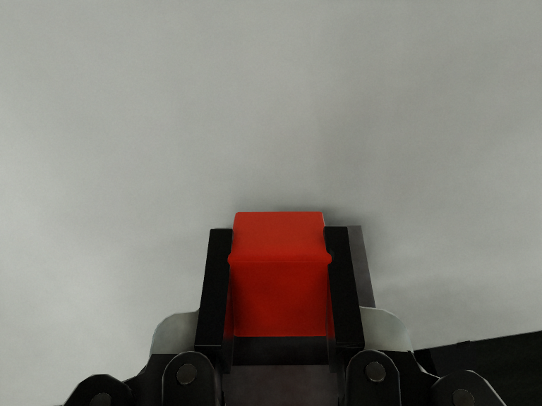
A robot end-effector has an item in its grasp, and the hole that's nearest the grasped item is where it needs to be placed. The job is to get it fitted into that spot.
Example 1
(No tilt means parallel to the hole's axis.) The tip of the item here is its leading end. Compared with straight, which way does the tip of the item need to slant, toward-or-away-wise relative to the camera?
Away from the camera
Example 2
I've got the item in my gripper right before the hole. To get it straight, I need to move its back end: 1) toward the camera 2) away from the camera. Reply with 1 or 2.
1
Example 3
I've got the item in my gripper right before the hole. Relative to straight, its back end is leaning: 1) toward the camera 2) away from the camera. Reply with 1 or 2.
2
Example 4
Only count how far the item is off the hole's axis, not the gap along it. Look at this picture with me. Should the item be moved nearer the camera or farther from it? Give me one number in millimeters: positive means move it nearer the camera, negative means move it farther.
-0.7 mm
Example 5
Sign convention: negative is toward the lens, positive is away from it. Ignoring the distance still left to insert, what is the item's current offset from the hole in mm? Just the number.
-0.7
